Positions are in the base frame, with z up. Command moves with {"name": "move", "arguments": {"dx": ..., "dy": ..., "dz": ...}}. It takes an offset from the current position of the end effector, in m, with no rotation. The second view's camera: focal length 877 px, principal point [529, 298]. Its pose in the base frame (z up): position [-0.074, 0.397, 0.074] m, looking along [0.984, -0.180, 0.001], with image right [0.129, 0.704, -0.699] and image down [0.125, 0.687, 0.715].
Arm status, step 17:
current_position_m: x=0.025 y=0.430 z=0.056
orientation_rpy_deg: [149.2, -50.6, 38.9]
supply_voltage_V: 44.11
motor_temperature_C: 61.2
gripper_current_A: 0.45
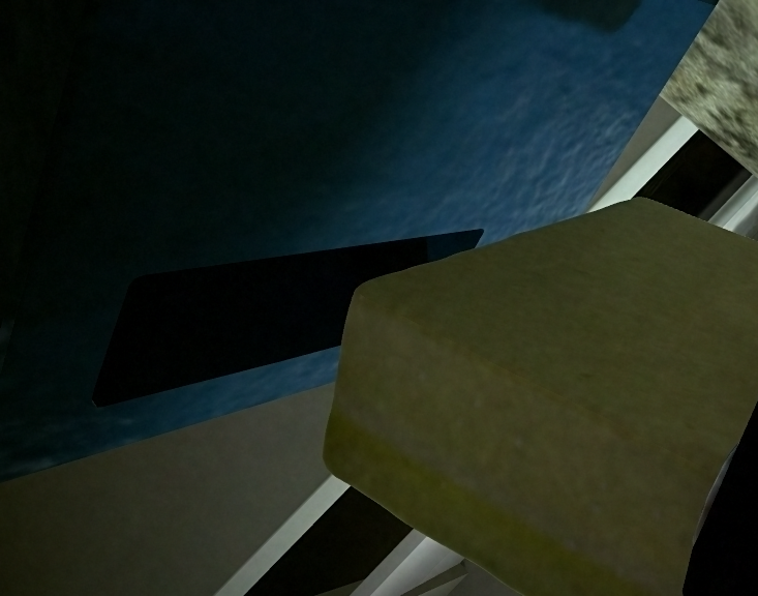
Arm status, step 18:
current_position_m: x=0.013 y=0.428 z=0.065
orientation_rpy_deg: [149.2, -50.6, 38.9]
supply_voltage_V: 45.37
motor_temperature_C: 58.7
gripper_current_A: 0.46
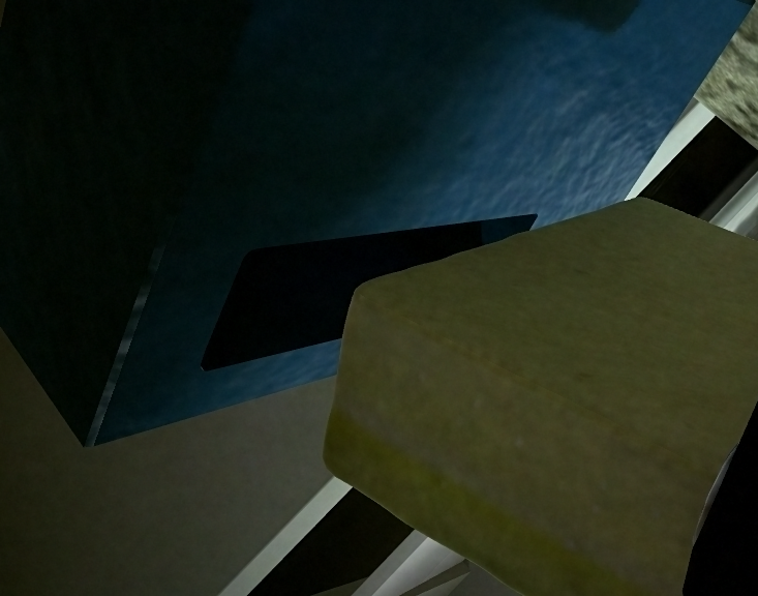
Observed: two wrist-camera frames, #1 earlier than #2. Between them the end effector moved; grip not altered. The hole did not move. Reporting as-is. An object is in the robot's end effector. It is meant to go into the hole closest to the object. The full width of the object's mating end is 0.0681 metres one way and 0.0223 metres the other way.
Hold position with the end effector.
{"name": "move", "arguments": {"dx": 0.000, "dy": 0.000, "dz": 0.000}}
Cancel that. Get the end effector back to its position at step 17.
{"name": "move", "arguments": {"dx": 0.012, "dy": 0.002, "dz": -0.009}}
